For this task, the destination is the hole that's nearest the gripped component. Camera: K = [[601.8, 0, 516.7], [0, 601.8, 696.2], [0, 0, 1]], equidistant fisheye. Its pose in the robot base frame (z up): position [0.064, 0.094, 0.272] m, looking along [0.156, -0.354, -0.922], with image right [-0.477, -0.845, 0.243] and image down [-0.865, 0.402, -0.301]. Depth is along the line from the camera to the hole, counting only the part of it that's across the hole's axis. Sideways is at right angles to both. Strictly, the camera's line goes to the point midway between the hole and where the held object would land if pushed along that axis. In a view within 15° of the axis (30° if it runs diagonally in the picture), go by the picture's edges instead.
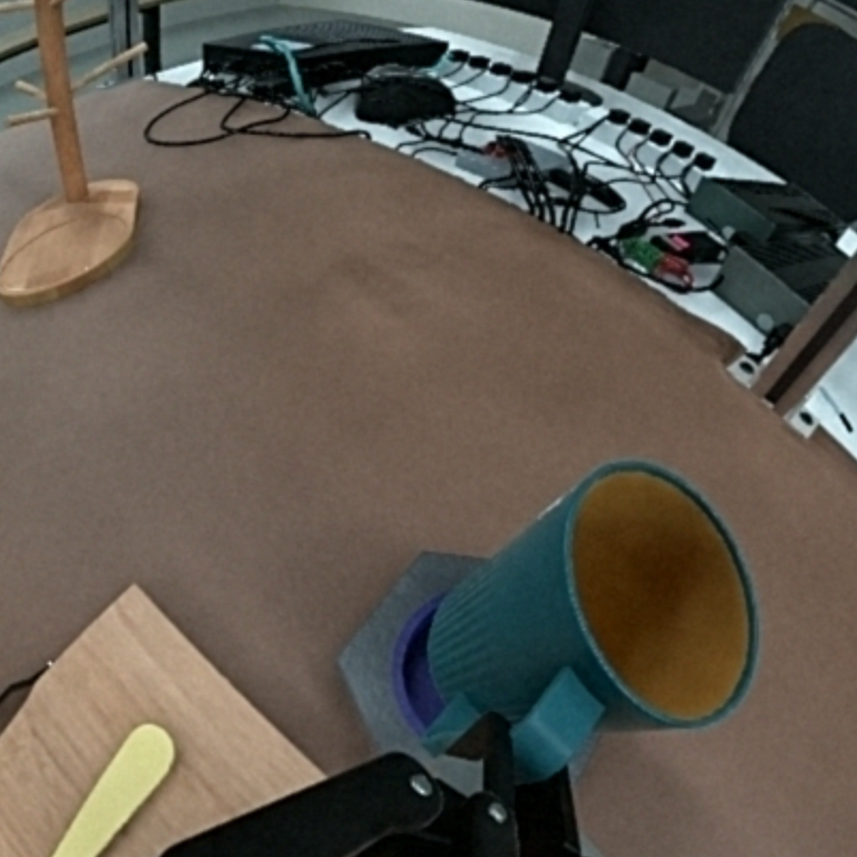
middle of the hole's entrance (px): [489, 672]
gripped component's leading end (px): [502, 657]
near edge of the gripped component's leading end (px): [464, 725]
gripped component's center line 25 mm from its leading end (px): [536, 643]
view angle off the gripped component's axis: 33.8 deg
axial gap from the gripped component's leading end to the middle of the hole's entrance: 14 mm
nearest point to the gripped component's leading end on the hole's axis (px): [495, 661]
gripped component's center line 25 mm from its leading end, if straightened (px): [517, 633]
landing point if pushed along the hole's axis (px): [495, 669]
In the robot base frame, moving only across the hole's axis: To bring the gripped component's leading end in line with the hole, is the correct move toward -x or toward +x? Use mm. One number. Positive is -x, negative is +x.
0
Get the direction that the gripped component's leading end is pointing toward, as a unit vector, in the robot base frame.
[0.25, 0.22, -0.94]
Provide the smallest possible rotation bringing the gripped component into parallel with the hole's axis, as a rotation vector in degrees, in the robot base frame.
[-13, 14, 0]
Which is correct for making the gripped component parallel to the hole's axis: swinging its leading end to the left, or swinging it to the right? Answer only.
right
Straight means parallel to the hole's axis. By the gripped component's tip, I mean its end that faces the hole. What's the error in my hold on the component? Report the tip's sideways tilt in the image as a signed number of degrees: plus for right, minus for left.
-19.1°
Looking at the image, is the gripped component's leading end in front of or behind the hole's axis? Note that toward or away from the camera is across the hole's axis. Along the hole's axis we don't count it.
behind
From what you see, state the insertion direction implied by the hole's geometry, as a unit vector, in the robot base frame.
[0.00, 0.00, -1.00]
